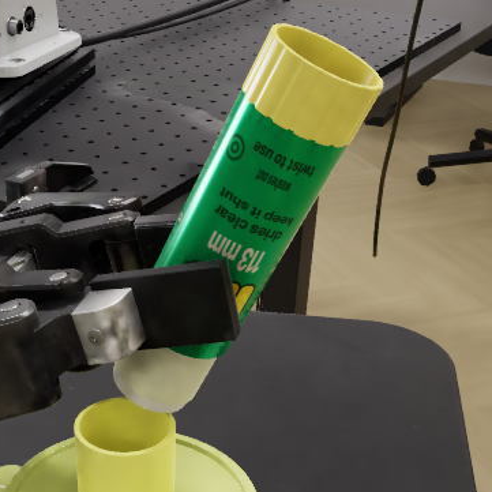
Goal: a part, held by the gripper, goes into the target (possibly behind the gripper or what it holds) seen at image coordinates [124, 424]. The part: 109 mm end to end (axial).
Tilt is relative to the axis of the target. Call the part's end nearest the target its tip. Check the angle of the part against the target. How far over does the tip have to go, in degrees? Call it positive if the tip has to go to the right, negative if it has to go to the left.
+23.1°

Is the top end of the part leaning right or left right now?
Right

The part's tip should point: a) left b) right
b

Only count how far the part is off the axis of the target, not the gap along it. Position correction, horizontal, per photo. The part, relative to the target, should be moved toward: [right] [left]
Left

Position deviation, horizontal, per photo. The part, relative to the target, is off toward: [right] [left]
Right

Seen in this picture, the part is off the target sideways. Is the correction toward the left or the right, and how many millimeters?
Toward the left, 7.7 mm

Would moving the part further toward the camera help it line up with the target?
Yes

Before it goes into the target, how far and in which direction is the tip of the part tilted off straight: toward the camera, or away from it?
6.7° away from the camera

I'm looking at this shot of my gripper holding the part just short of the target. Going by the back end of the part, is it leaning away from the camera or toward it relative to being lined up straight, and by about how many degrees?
Toward the camera, 6.7°

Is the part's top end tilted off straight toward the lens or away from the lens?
Toward the lens, 6.7 degrees.
